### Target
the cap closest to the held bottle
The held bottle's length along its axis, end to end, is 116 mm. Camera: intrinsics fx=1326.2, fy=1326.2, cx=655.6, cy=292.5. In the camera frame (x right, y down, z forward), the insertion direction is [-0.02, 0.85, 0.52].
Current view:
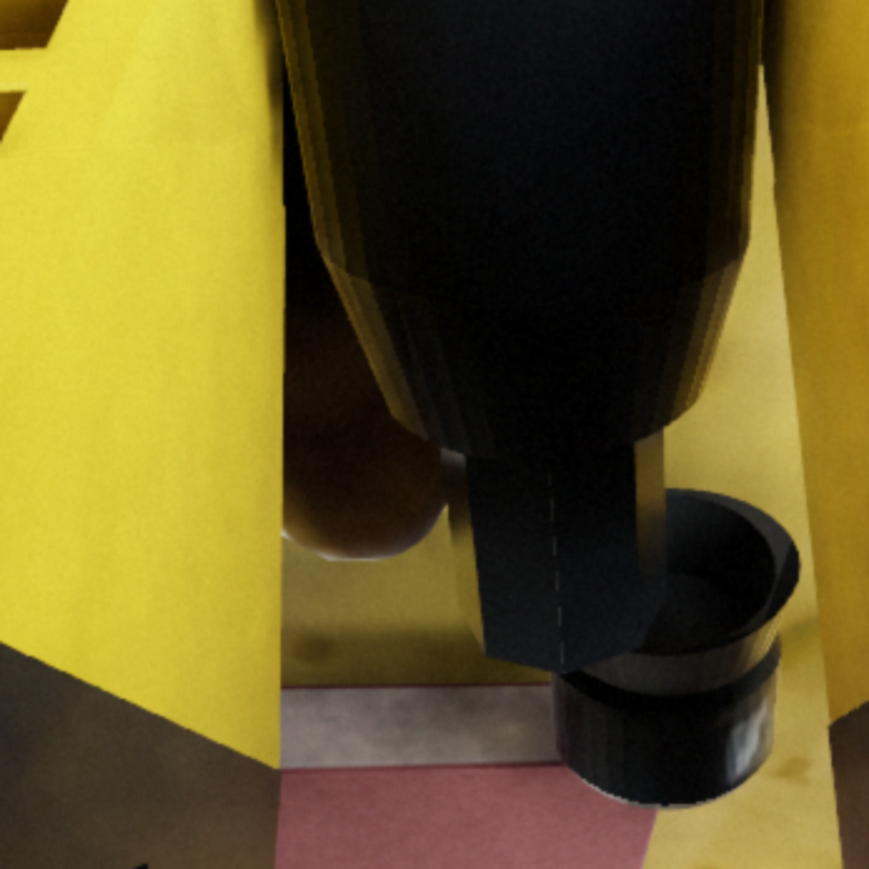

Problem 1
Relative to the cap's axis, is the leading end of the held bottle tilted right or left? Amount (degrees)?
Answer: 1° right

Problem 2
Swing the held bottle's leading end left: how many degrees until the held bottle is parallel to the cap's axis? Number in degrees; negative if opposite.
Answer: 1

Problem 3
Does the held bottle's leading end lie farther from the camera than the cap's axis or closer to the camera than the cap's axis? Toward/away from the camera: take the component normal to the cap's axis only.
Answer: Closer

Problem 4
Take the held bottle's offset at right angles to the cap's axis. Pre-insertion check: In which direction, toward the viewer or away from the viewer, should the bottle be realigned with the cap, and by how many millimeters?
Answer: Away from the viewer, 9.0 mm

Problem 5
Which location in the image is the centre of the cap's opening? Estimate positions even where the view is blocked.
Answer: (668, 566)

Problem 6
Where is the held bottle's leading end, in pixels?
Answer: (563, 601)

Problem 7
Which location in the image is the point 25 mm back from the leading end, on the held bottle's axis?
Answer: (550, 364)

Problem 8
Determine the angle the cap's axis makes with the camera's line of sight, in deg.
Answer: 47

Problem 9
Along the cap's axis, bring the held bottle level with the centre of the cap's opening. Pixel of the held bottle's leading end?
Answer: (564, 634)
